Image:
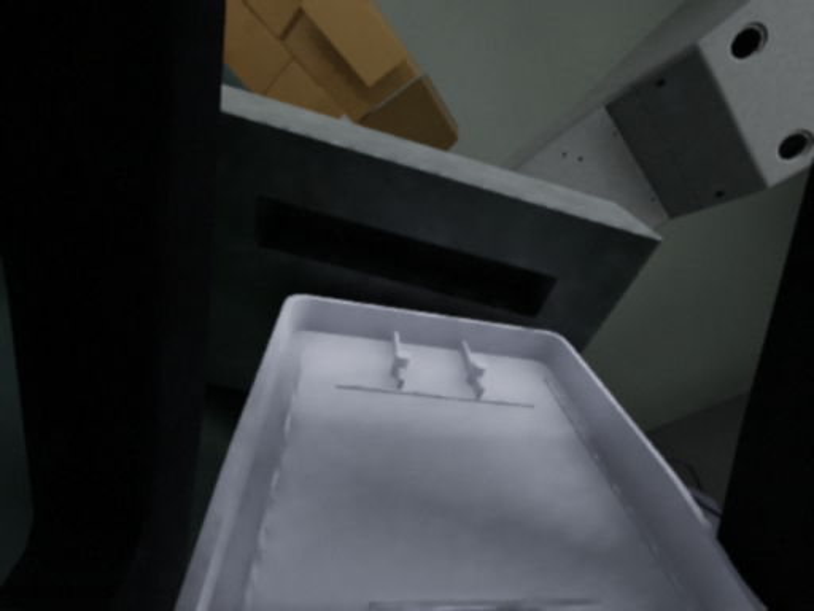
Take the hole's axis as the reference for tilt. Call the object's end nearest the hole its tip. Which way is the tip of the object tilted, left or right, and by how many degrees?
Left, 8.8 degrees
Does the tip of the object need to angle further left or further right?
Further right
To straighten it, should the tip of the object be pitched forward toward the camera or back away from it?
The tip should be pitched forward toward the camera.
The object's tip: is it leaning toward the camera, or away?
away
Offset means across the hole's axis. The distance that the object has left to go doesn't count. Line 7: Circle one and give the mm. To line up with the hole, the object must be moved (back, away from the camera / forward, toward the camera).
Forward, toward the camera, 15.5 mm
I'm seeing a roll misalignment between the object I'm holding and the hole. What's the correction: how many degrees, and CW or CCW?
1.9° CW
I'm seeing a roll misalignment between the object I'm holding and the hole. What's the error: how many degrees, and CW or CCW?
1.9° CCW
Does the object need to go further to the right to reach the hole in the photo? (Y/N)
N
